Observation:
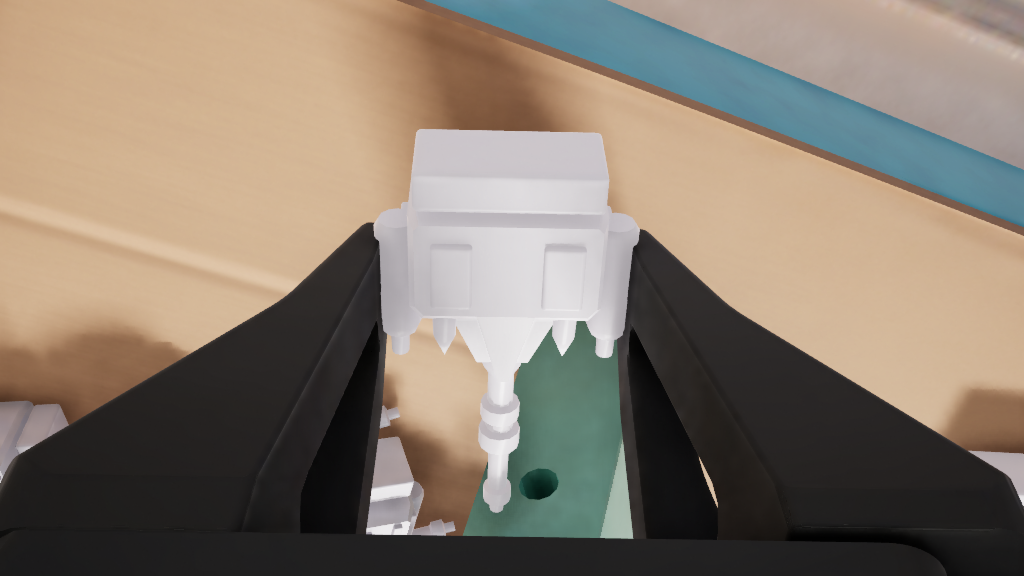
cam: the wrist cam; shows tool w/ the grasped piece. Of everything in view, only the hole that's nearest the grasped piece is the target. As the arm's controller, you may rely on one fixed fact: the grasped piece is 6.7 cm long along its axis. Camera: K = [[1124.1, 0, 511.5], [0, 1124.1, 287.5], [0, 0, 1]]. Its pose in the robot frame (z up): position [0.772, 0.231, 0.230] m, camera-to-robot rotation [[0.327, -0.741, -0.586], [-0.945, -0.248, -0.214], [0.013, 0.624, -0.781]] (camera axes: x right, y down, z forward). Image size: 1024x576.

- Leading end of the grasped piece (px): (496, 507)
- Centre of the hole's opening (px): (538, 483)
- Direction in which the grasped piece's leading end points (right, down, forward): [-0.03, 0.81, 0.58]
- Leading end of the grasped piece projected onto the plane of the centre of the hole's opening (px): (500, 520)

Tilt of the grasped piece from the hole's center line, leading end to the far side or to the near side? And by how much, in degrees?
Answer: 0°

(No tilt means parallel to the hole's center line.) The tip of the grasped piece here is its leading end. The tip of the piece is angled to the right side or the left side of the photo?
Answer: It is angled to the left side.

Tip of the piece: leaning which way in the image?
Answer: Left

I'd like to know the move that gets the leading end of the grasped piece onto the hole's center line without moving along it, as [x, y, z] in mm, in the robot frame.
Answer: [3.3, -5.6, -6.5]

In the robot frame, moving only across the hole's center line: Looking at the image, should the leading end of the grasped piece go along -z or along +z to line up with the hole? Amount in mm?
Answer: -z, 6 mm

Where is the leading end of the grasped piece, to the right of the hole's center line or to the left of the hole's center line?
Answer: Left

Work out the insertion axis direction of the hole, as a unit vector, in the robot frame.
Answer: [-0.86, -0.51, 0.00]

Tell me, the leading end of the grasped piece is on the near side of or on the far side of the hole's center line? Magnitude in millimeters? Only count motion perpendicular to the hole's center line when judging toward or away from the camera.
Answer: Near side, 5 mm

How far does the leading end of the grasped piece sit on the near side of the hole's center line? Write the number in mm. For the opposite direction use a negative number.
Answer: 5
